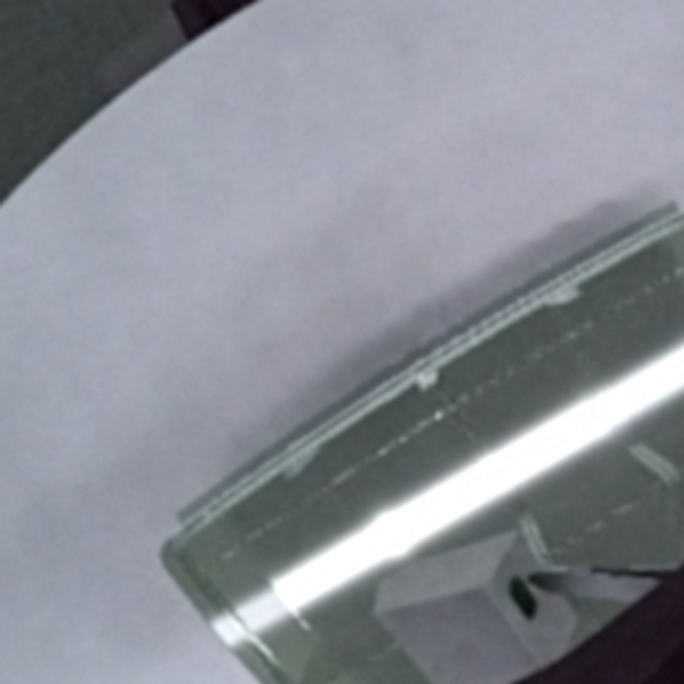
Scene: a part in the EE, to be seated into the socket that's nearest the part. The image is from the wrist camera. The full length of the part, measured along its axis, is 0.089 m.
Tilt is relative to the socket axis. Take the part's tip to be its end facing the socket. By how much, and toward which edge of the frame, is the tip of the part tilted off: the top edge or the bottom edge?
11.8° toward the top edge
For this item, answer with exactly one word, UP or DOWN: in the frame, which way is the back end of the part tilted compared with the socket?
DOWN
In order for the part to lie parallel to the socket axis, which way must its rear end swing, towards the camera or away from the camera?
Away
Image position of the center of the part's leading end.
(529, 579)
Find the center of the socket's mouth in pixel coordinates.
(523, 597)
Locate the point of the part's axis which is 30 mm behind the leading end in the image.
(627, 584)
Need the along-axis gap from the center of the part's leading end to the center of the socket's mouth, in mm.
3.1 mm
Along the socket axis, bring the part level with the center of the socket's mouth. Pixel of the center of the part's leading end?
(518, 582)
